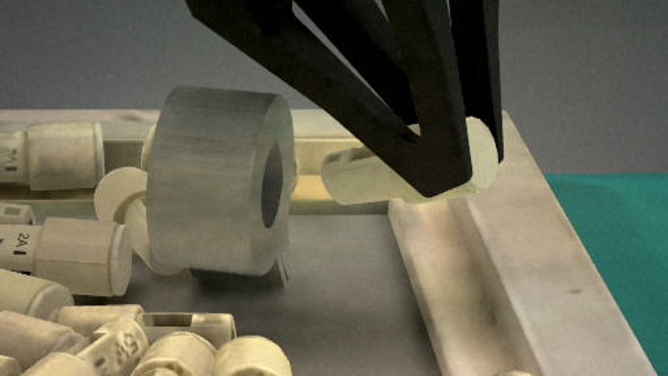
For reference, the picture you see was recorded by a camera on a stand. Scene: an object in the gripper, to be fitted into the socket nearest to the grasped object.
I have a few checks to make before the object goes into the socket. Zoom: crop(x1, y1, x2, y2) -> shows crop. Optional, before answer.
crop(220, 30, 540, 350)
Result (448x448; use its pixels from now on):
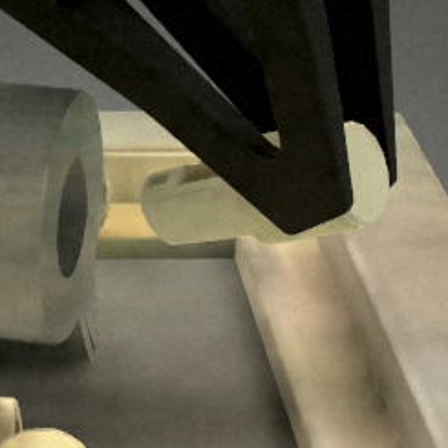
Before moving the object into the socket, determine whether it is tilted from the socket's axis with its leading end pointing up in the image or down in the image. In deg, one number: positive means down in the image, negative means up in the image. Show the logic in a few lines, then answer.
Leading end at (161, 209)
30 mm back along its center line: (294, 185)
If it were straight, that would be at (319, 225)
The difference has a component of 37.1 px up in the image
At about 5.47 px/mm, that's 37.1 / 5.47 = 6.8 mm
Its rear end leans asin(6.8 / 30) = 13° that way, so its leading end points down in the image
Answer: 13
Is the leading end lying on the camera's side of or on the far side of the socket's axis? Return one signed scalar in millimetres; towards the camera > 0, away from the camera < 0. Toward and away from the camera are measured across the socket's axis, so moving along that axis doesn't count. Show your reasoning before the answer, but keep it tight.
Leading end at (161, 209), socket at (72, 217)
Gap along the axis ≈ 14.0 mm
Pushed straight in, it lands at (88, 201)
Its miss has a component of 14.3 px away from the camera
Scale that way ≈ 1.23 px/mm
Offset = 14.3 / 1.23 = 11.6 mm
Answer: -11.6
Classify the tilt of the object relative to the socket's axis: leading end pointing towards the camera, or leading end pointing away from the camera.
away
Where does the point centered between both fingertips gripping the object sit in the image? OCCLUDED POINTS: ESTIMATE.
(343, 209)
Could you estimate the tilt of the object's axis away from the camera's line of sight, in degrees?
55
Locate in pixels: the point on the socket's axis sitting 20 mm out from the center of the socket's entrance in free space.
(178, 228)
